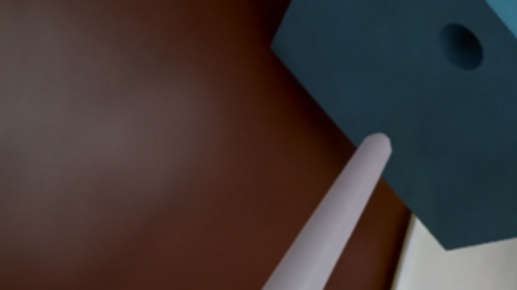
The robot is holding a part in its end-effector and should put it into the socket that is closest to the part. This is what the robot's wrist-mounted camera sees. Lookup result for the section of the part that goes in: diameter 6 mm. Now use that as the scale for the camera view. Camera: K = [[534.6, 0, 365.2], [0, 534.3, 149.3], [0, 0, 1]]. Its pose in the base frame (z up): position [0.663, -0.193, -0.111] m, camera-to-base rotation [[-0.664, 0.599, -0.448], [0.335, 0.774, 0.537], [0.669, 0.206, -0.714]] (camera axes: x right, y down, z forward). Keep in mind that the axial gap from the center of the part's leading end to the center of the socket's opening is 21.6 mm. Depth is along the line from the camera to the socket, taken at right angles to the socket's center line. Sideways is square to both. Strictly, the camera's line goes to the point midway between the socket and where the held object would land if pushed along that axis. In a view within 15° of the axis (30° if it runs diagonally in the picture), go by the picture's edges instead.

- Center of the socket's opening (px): (460,47)
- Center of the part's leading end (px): (382,139)
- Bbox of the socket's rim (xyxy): [439, 23, 483, 70]
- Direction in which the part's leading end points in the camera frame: [0.43, -0.71, 0.56]
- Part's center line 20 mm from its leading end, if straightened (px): (285,226)
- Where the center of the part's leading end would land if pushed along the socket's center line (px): (464,64)
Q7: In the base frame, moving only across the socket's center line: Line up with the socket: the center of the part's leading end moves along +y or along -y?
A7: -y
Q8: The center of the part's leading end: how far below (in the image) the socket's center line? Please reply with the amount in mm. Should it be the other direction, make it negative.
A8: 2.6
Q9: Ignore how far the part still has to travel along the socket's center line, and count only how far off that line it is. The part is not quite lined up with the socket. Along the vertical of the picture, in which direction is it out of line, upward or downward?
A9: Downward
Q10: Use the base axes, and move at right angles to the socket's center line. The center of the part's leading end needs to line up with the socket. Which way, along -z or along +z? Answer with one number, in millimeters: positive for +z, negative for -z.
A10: 0.0
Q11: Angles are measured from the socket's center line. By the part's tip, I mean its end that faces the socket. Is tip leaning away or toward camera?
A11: away
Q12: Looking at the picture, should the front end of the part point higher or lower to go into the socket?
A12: lower
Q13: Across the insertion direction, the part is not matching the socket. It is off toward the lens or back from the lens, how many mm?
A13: Back from the lens, 1.9 mm.
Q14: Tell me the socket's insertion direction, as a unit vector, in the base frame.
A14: [-1.00, 0.00, 0.00]
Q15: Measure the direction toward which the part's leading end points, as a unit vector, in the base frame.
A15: [-0.96, -0.10, -0.26]
